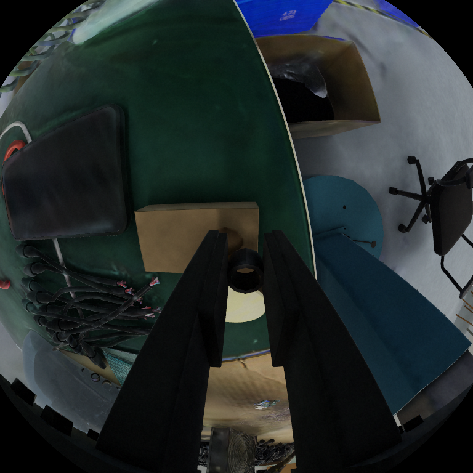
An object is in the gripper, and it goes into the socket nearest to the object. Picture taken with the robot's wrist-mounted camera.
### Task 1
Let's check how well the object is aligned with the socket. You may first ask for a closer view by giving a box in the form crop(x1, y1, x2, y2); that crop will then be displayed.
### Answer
crop(170, 190, 290, 310)
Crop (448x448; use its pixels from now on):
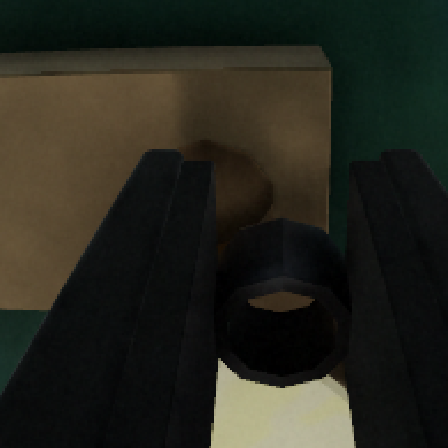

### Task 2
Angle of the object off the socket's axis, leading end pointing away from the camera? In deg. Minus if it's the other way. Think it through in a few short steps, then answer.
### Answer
Leading end at (280, 273)
10 mm back along its center line: (282, 331)
If it were straight, that would be at (283, 319)
The difference has a component of 12.3 px further from the camera
At about 8.6 px/mm, that's 12.3 / 8.6 = 1.4 mm
Its tail end leans asin(1.4 / 10) = 8° that way, so its leading end points nearer to the camera
=> -8

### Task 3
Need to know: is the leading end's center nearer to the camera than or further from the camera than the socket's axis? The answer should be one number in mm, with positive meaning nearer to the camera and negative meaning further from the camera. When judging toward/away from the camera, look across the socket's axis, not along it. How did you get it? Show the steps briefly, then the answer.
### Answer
Leading end at (280, 273), socket at (207, 205)
Gap along the axis ≈ 12.0 mm
Pushed straight in, it lands at (277, 230)
Its miss has a component of 21.2 px further from the camera
Scale that way ≈ 7.35 px/mm
Offset = 21.2 / 7.35 = 2.9 mm
=> -2.9
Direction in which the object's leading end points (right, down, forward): [0.02, -0.46, 0.89]
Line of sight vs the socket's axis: 22°
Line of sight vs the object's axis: 35°
